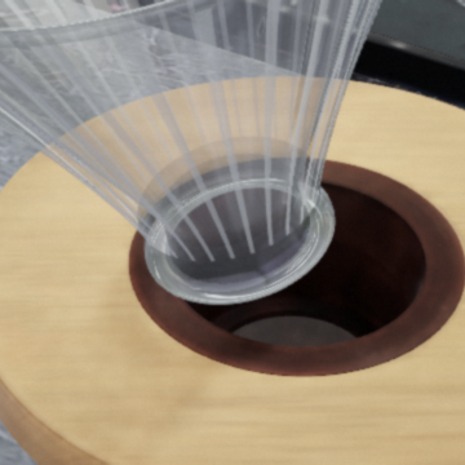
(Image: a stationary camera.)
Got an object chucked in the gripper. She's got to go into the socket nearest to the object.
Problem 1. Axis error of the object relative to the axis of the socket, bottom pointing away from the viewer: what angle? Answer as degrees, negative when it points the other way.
3
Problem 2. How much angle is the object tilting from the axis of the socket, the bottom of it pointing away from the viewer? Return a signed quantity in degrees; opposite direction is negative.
3
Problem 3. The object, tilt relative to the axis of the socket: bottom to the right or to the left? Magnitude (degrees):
right, 13°
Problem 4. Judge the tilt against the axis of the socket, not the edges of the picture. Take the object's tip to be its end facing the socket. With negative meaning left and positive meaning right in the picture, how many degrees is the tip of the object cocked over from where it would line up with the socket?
13°
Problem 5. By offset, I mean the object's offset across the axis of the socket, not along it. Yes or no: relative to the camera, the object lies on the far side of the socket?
No
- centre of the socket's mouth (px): [297, 257]
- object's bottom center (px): [240, 238]
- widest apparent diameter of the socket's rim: 254 px
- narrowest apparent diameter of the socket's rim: 162 px
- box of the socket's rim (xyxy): [170, 181, 424, 344]
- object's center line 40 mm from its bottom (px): [185, 54]
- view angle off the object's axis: 50°
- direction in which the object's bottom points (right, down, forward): [0.21, 0.73, 0.65]
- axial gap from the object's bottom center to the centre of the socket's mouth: 12.9 mm
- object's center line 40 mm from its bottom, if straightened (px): [243, 43]
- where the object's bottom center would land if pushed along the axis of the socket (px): [240, 294]
